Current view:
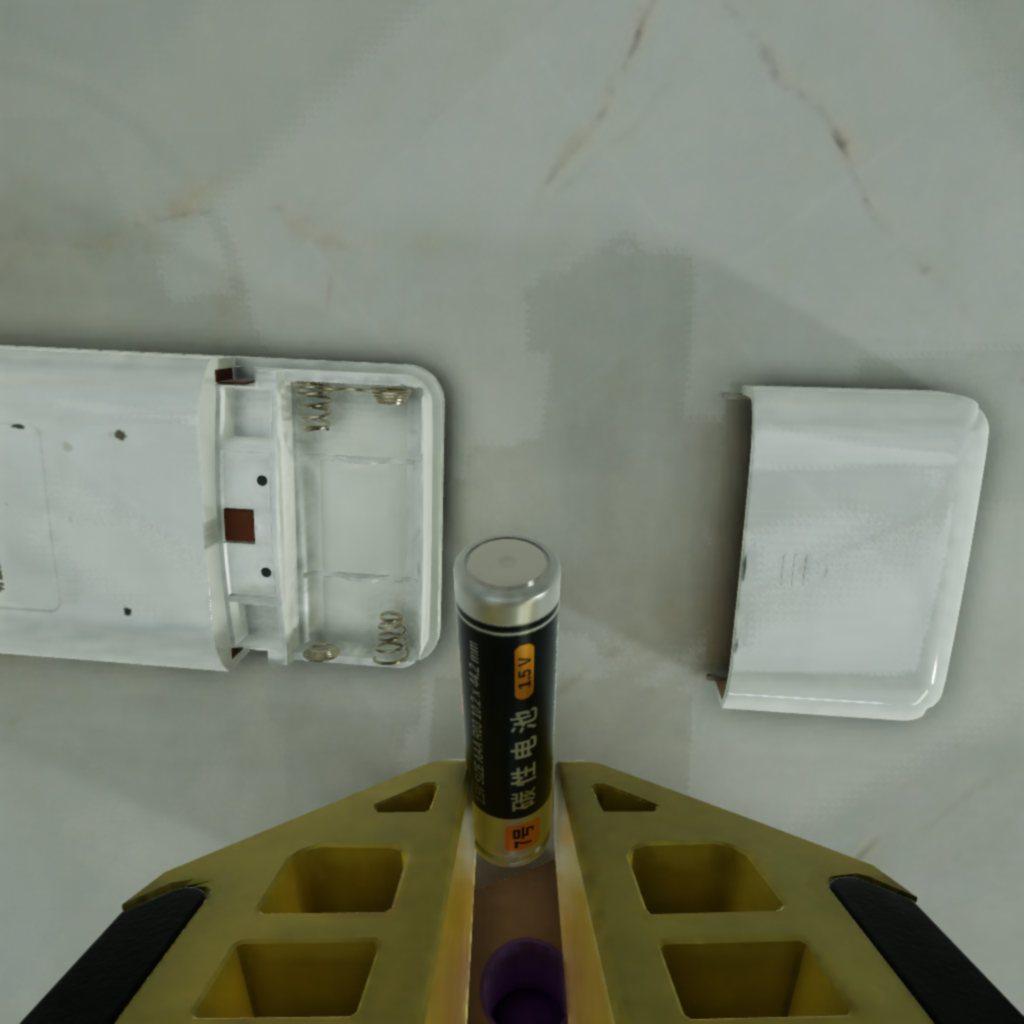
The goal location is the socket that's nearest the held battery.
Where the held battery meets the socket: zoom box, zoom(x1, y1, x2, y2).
zoom(300, 484, 840, 1024)
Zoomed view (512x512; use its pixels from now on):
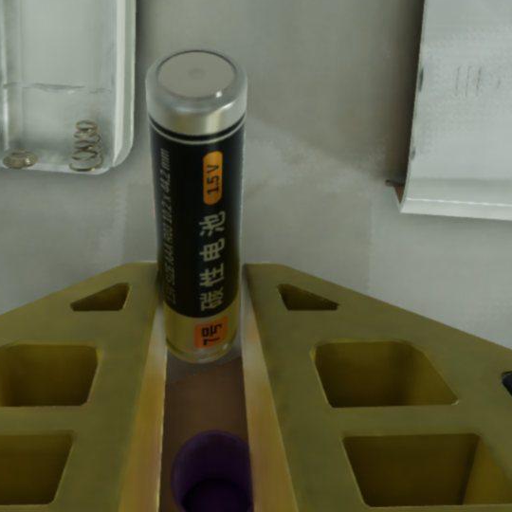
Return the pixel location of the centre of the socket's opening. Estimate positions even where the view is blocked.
[215, 477]
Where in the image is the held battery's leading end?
[199, 334]
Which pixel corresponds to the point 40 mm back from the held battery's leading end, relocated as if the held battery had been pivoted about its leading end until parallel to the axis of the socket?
[193, 113]
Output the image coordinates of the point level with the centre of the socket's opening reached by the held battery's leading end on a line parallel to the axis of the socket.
[202, 423]
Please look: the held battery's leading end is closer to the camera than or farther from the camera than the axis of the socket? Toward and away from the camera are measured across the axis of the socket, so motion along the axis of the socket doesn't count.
farther
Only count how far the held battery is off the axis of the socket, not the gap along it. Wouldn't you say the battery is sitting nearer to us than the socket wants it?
No
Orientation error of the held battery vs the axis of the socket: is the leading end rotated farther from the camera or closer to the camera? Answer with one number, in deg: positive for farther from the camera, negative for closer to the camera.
-1
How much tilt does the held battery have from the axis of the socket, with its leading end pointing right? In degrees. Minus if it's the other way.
0
